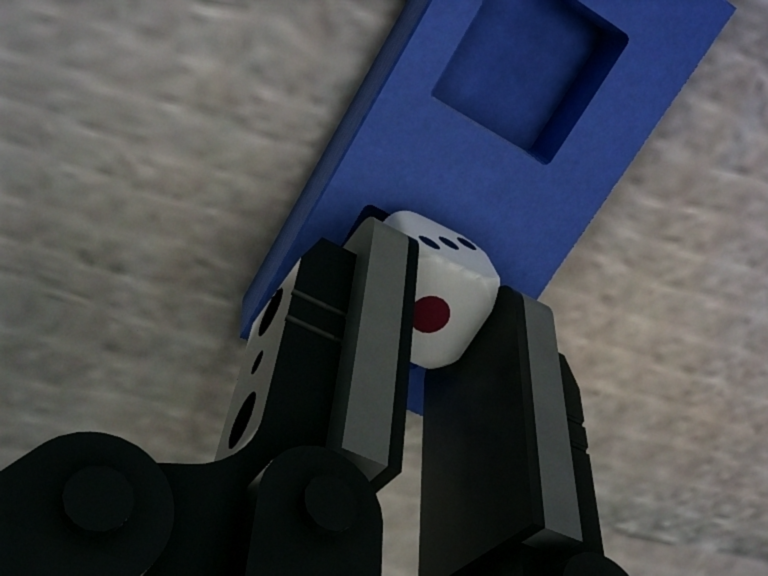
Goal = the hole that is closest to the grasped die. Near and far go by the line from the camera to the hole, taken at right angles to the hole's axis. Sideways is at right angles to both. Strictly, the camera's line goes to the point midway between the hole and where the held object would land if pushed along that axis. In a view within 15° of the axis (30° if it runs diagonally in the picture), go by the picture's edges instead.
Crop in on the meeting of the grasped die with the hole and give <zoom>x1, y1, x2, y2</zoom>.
<zoom>180, 70, 580, 470</zoom>
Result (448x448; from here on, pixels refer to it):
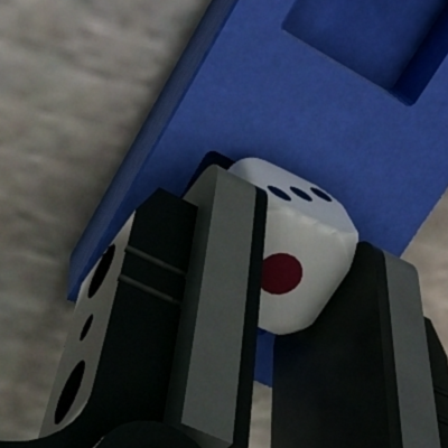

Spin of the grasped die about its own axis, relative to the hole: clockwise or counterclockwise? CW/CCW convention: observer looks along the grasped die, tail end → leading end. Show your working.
Across its leading end, its midline runs from (233, 265) to (290, 171)
Matched to the hole, that would run from (231, 265) to (292, 171)
So it's rolled about 2° counterclockwise
=> Counterclockwise

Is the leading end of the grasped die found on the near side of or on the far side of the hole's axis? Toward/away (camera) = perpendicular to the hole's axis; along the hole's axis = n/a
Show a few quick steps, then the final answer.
Leading end at (261, 219), hole at (237, 247)
Gap along the axis ≈ 1.2 mm
Pushed straight in, it lands at (259, 216)
Its miss has a component of 20.7 px to the near side
Scale that way ≈ 6.47 px/mm
Offset = 20.7 / 6.47 = 3.2 mm
=> Near side

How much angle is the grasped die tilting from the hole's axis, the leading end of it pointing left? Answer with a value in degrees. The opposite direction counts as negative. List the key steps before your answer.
Leading end at (261, 219)
10 mm back along its center line: (272, 251)
If it were straight, that would be at (274, 248)
The difference has a component of 3.5 px left
At about 7.82 px/mm, that's 3.5 / 7.82 = 0.4 mm
Its tail end leans asin(0.4 / 10) = 2° that way, so its leading end points right
=> -2

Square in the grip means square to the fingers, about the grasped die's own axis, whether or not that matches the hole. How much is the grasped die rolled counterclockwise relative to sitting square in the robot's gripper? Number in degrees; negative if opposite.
2

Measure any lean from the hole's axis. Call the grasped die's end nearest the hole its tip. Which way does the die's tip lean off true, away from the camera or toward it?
Toward

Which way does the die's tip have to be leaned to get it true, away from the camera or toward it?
Away
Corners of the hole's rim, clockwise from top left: (209, 147), (341, 216), (262, 338), (132, 279)
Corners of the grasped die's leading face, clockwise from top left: (238, 146), (339, 195), (281, 287), (183, 243)
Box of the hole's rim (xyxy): [132, 147, 341, 338]
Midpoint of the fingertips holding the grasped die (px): (270, 299)
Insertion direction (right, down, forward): [-0.14, -0.40, 0.91]
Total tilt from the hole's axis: 3°
